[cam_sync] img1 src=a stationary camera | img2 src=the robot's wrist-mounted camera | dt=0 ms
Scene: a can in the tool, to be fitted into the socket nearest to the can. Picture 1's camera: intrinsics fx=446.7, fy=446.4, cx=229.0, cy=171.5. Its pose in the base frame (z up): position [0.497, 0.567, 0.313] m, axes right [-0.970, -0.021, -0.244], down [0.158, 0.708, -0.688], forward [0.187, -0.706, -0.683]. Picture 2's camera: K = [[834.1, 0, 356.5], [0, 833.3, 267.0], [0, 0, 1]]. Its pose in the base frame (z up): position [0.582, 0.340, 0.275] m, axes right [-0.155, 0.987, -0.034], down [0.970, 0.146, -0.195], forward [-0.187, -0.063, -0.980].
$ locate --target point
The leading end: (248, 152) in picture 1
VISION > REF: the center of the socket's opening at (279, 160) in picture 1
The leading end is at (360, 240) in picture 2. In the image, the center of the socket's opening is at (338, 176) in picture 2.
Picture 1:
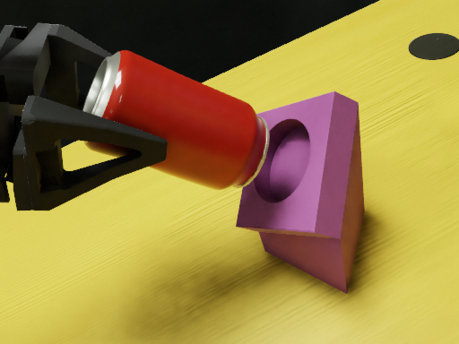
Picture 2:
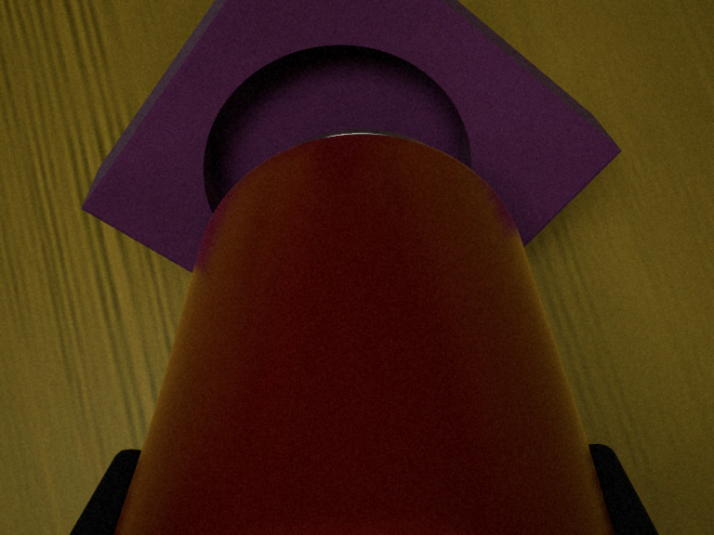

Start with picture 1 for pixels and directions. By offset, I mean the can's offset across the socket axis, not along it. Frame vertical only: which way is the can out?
Toward the bottom
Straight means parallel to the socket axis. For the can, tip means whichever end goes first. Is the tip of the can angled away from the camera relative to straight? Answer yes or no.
no
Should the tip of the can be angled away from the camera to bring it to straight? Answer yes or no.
yes
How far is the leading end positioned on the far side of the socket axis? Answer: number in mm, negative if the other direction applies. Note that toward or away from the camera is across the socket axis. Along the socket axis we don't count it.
-2.3
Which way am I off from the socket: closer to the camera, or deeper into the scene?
Closer to the camera.
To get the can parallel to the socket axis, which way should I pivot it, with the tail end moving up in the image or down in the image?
down
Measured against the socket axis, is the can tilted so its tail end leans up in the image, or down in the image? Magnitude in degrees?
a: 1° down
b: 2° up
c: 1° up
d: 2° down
b
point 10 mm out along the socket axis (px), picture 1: (269, 156)
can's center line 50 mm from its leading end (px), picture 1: (186, 129)
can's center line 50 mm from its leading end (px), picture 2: (360, 394)
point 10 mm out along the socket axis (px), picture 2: (340, 195)
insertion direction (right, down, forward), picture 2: [-0.07, -0.54, 0.84]
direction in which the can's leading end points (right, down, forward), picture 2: [0.00, -0.54, 0.84]
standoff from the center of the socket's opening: 30.8 mm
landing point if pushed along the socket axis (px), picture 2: (351, 177)
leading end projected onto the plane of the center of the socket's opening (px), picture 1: (280, 163)
